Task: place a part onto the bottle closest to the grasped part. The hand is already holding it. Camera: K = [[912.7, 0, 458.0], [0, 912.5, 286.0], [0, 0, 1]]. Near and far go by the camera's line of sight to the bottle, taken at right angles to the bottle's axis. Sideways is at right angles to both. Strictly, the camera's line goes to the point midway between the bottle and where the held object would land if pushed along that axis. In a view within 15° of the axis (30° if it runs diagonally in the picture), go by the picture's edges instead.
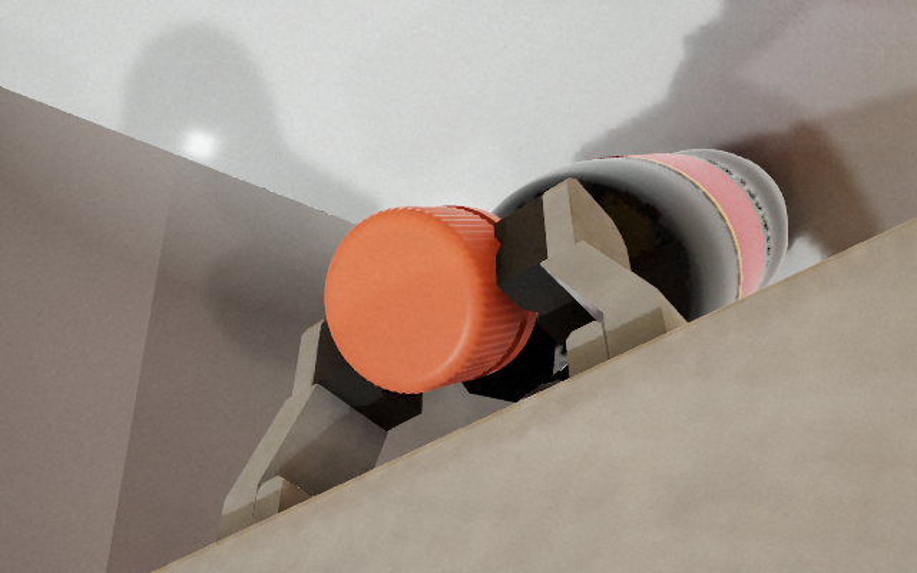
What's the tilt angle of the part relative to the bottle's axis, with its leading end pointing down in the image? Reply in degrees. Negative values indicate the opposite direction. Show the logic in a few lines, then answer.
Leading end at (459, 292)
20 mm back along its center line: (401, 300)
If it were straight, that would be at (405, 313)
The difference has a component of 13.2 px up in the image
At about 6.4 px/mm, that's 13.2 / 6.4 = 2.1 mm
Its back end leans asin(2.1 / 20) = 6° that way, so its leading end points down in the image
=> +6
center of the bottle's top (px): (496, 338)
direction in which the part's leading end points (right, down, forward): [0.46, -0.06, 0.89]
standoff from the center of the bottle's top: 11.5 mm
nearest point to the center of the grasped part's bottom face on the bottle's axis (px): (471, 352)
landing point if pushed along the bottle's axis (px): (485, 282)
